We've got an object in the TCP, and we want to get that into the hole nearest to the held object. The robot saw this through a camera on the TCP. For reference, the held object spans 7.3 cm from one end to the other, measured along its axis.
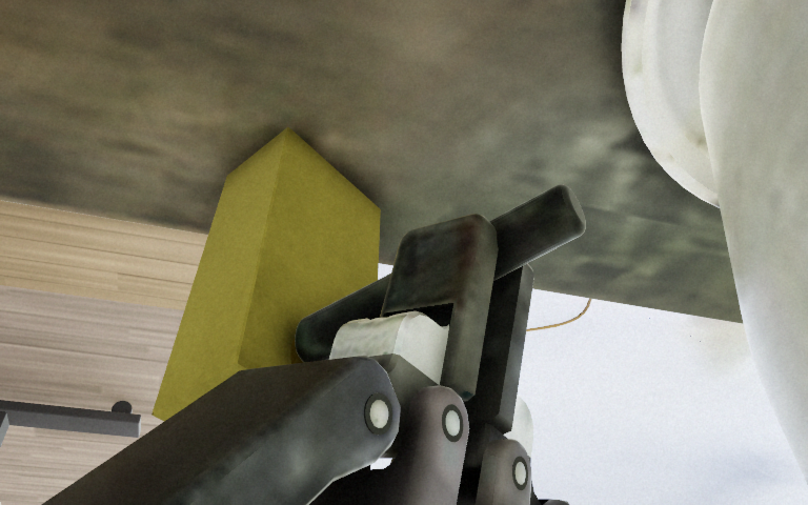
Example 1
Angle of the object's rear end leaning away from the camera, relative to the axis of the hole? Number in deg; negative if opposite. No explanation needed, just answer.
0
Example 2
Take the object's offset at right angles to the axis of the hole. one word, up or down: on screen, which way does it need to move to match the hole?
down
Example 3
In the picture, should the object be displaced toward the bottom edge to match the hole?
Yes
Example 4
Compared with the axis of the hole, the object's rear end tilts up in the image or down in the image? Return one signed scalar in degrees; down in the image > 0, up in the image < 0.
+3
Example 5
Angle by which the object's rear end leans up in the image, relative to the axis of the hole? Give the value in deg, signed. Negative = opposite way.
-3
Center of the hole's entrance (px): (310, 360)
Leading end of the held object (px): (305, 344)
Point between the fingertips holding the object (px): (463, 250)
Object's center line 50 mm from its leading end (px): (480, 255)
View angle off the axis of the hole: 53°
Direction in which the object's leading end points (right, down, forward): [-0.79, 0.43, 0.43]
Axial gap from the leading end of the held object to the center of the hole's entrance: 1 mm
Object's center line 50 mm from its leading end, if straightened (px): (473, 245)
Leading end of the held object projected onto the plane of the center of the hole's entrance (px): (302, 346)
